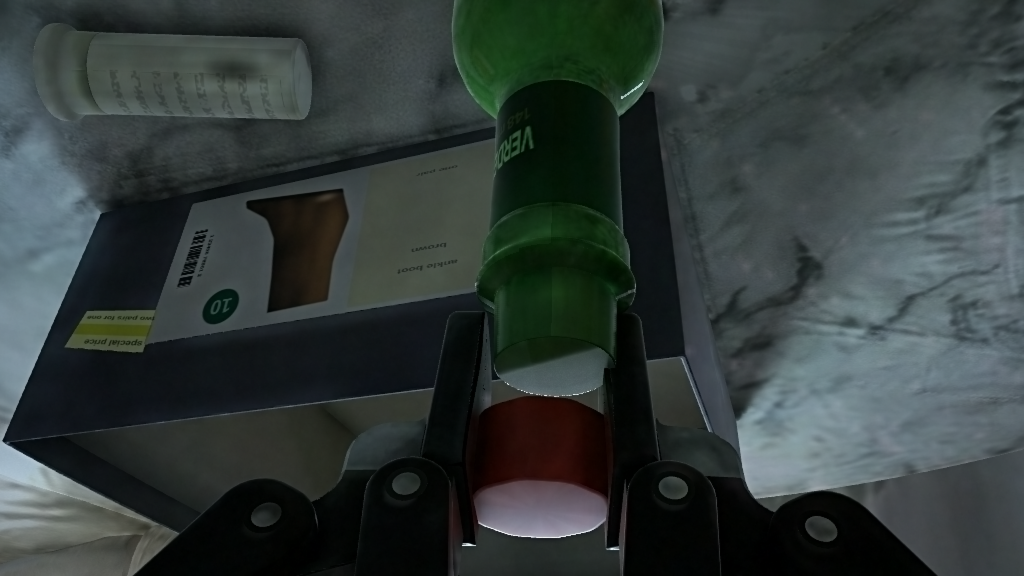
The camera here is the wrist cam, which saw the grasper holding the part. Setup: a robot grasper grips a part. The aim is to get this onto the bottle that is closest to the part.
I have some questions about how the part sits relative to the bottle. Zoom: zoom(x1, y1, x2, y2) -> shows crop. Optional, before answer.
zoom(390, 246, 720, 576)
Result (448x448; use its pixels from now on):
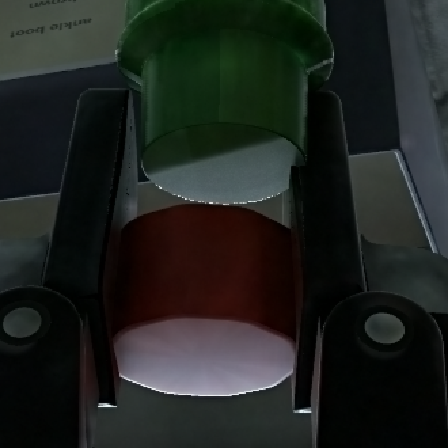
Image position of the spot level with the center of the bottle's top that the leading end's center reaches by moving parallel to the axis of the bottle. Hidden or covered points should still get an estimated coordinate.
[207, 204]
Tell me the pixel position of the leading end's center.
[206, 251]
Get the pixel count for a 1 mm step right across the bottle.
8.2
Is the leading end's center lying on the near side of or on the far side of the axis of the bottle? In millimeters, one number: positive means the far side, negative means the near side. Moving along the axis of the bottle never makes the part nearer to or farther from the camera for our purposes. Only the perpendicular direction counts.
10.1
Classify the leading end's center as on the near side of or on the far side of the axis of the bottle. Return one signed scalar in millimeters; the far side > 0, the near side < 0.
10.1
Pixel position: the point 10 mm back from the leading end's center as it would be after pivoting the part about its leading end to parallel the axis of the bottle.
[204, 327]
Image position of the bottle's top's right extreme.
[308, 168]
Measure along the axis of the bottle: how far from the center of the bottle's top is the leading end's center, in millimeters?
6.6 mm
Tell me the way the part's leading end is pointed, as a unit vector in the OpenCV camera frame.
[0.04, -0.77, 0.64]
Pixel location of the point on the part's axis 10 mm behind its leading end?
[204, 324]
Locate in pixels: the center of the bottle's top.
[223, 166]
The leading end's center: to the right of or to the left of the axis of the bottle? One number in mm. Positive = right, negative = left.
-1.9
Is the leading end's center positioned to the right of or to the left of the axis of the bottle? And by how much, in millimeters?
left, 1.9 mm
